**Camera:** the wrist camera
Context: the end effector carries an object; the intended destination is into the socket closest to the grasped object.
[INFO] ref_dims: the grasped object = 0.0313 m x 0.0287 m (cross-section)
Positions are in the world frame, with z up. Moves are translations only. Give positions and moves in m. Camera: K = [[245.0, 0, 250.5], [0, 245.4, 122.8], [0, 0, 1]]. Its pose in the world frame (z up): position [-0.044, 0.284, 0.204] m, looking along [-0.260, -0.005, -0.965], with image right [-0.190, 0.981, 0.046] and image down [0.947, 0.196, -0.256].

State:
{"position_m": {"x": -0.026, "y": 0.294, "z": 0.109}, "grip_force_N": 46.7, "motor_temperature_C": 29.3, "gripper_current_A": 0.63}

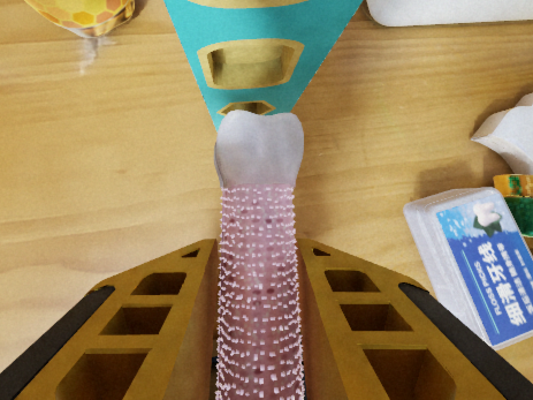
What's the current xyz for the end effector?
{"x": -0.026, "y": 0.294, "z": 0.109}

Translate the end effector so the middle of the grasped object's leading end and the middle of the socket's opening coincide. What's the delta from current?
{"x": -0.024, "y": -0.006, "z": -0.006}

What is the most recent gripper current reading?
0.63 A
